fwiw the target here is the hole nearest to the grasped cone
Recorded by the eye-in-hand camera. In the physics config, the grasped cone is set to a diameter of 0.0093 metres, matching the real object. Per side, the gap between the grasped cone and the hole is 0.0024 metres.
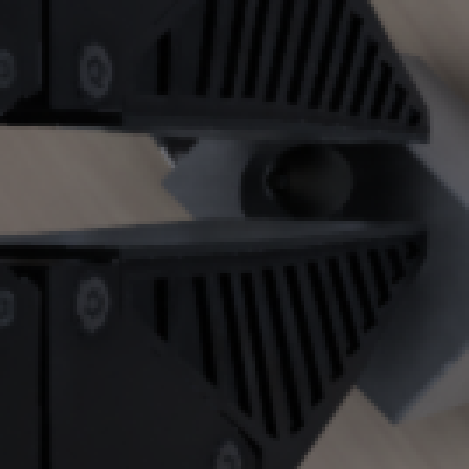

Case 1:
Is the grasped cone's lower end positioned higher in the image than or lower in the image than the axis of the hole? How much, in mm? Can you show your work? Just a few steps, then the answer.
Leading end at (313, 180), hole at (292, 192)
Gap along the axis ≈ 1.7 mm
Pushed straight in, it lands at (320, 180)
Its miss has a component of 12.4 px toward the top of the picture
Scale that way ≈ 8.0 px/mm
Offset = 12.4 / 8.0 = 1.6 mm
Answer: Higher, 1.6 mm

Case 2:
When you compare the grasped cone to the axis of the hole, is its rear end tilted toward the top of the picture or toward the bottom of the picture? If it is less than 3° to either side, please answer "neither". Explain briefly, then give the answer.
Leading end at (313, 180)
20 mm back along its center line: (277, 181)
If it were straight, that would be at (227, 178)
The difference has a component of 1.7 px toward the bottom of the picture
At about 8.95 px/mm, that's 1.7 / 8.95 = 0.2 mm
Its rear end leans asin(0.2 / 20) = 1° that way, so its leading end points toward the top of the picture
Answer: neither

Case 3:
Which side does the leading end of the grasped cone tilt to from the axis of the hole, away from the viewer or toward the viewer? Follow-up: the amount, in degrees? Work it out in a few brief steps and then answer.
Leading end at (313, 180)
20 mm back along its center line: (277, 181)
If it were straight, that would be at (227, 178)
The difference has a component of 47.2 px toward the viewer
At about 8.49 px/mm, that's 47.2 / 8.49 = 5.6 mm
Its rear end leans asin(5.6 / 20) = 16° that way, so its leading end points away from the viewer
Answer: Away, 16°

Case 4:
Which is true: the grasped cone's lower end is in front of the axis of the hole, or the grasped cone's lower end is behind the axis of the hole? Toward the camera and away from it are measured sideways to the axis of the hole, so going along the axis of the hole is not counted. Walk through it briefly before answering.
Leading end at (313, 180), hole at (292, 192)
Gap along the axis ≈ 1.7 mm
Pushed straight in, it lands at (320, 180)
Its miss has a component of 27.2 px toward the viewer
Scale that way ≈ 7.63 px/mm
Offset = 27.2 / 7.63 = 3.6 mm
Answer: In front

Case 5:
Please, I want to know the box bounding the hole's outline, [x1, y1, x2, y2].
[239, 136, 346, 248]

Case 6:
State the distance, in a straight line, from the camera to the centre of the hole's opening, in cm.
22.1 cm

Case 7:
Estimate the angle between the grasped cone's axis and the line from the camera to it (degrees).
11°
